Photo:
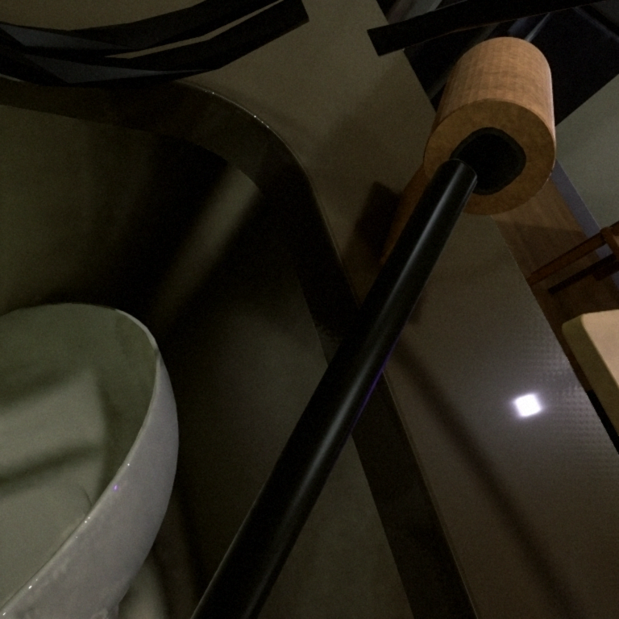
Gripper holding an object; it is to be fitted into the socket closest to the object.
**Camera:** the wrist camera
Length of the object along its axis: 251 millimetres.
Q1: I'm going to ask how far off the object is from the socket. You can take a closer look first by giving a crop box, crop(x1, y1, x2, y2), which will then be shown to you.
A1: crop(290, 10, 580, 300)
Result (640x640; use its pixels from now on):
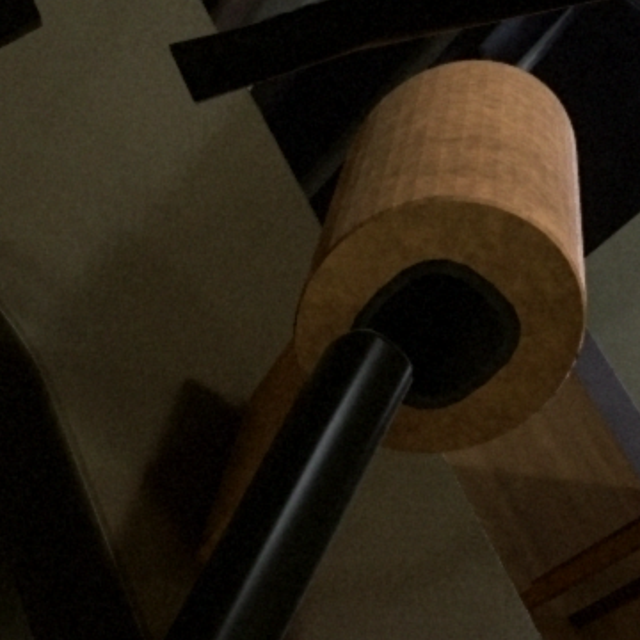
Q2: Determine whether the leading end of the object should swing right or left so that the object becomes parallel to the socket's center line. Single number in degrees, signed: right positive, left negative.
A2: -13
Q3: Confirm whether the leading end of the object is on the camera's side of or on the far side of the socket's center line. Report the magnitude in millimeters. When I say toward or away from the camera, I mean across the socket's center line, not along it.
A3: 7.1 mm to the camera's side
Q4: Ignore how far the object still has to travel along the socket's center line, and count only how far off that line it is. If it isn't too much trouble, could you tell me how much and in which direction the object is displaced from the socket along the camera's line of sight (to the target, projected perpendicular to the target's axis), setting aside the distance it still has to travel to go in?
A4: 7.1 mm toward the camera
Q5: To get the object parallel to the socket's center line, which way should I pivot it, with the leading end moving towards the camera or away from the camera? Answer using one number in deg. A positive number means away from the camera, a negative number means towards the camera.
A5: 18
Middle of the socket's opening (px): [431, 338]
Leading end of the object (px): [371, 357]
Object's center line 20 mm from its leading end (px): [281, 528]
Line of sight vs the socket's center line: 27°
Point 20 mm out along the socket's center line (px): [417, 443]
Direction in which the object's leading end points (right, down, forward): [0.48, -0.81, 0.34]
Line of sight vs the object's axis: 48°
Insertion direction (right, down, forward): [0.31, -0.68, 0.66]
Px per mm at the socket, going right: 10.1
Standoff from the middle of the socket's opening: 18.2 mm
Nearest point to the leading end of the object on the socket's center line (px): [418, 432]
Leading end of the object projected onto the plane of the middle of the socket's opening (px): [390, 268]
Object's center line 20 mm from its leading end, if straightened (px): [343, 486]
